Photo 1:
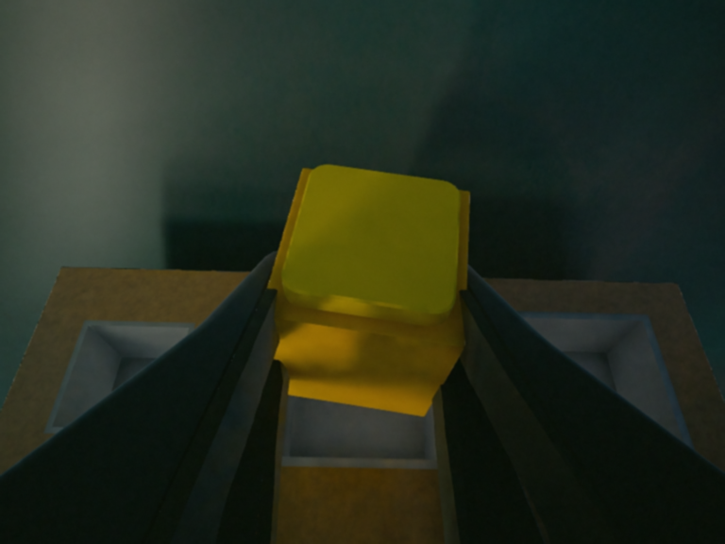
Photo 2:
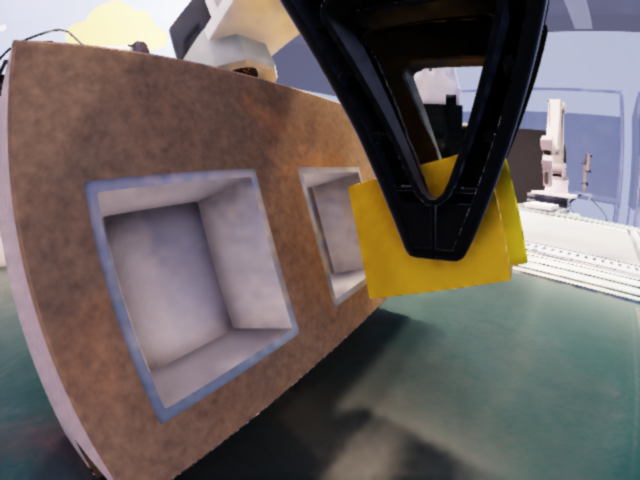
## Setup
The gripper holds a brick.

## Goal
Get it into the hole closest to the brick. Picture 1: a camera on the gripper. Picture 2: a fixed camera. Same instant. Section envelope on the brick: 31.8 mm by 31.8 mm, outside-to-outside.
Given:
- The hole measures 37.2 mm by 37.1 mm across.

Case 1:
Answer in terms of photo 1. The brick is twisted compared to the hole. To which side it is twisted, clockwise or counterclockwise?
Clockwise
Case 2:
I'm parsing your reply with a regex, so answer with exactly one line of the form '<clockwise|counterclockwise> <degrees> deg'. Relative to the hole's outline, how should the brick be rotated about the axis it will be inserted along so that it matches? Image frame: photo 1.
counterclockwise 8 deg
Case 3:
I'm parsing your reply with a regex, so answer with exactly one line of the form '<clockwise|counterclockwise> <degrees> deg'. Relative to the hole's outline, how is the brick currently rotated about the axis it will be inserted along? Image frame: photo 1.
clockwise 8 deg
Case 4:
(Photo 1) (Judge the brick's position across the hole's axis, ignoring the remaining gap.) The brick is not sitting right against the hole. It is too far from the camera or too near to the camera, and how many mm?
Too far from the camera, by 6.1 mm.
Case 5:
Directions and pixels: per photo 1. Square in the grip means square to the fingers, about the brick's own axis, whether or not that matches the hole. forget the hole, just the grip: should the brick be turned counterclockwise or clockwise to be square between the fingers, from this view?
counterclockwise
